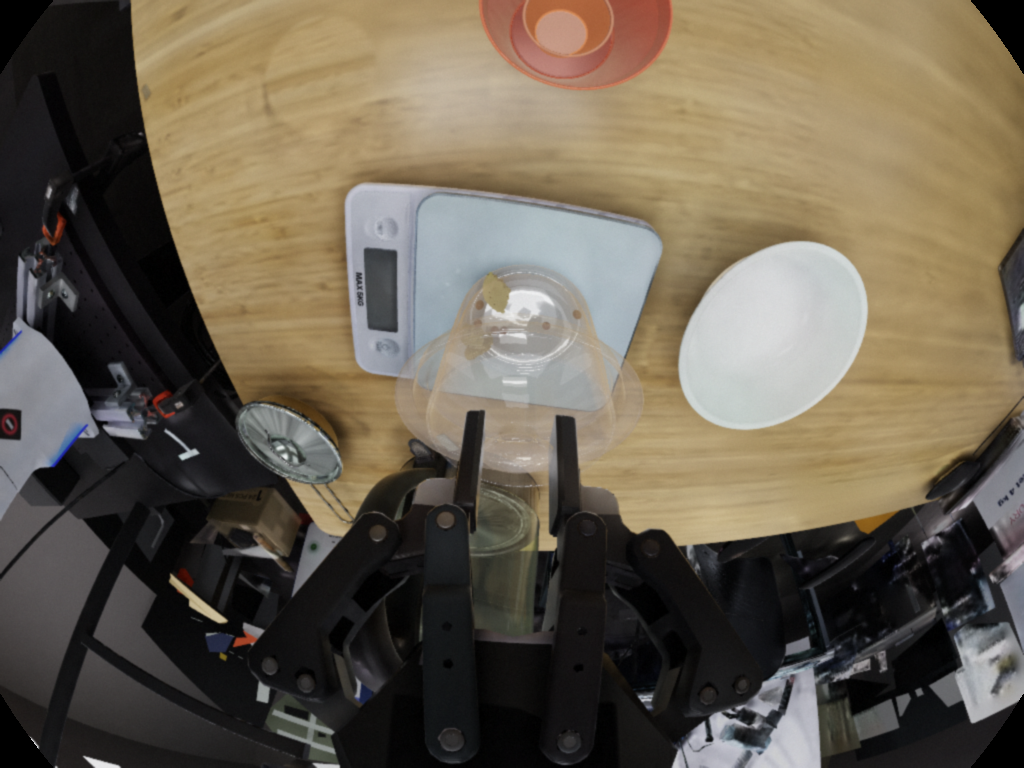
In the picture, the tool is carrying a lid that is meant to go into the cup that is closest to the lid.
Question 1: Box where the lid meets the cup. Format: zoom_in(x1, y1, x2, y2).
zoom_in(220, 80, 810, 670)
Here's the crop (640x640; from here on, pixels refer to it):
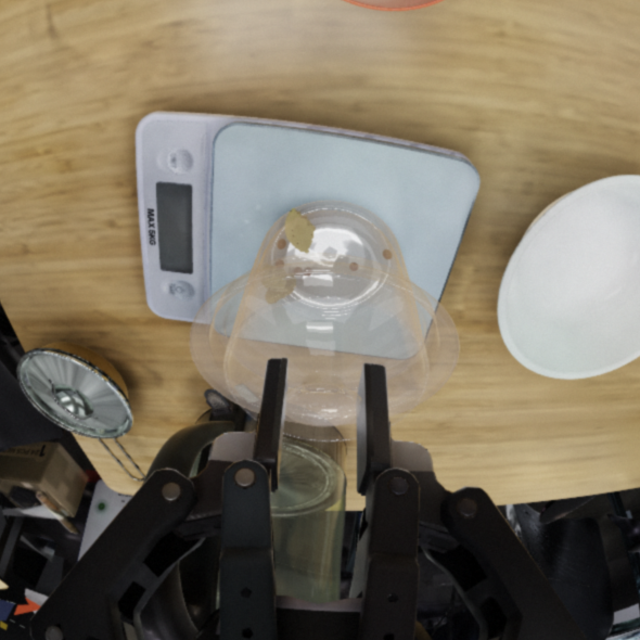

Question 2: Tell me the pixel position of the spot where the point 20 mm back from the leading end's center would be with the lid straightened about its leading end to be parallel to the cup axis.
(322,373)

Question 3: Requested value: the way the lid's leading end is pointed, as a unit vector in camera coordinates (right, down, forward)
[0.04, -0.79, 0.61]

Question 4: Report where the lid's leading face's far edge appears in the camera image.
(322,390)

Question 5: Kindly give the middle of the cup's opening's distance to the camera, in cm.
19.1 cm

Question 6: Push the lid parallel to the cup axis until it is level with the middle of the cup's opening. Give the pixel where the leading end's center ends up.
(325,318)

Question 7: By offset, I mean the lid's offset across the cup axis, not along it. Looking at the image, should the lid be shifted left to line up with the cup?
No

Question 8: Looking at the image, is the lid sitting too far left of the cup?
Yes

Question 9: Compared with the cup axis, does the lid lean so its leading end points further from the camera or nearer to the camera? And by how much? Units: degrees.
12.6° nearer

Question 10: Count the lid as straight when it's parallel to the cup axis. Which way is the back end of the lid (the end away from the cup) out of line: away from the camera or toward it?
Away from the camera

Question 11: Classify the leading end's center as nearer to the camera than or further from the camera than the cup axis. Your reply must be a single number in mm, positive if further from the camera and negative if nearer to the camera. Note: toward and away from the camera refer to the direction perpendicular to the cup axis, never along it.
-33.9

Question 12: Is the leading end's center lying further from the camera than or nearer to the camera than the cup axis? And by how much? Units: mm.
33.9 mm nearer

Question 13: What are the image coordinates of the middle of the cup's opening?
(325,380)

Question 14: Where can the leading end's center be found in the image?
(324,334)

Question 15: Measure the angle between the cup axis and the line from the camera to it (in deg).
46.1
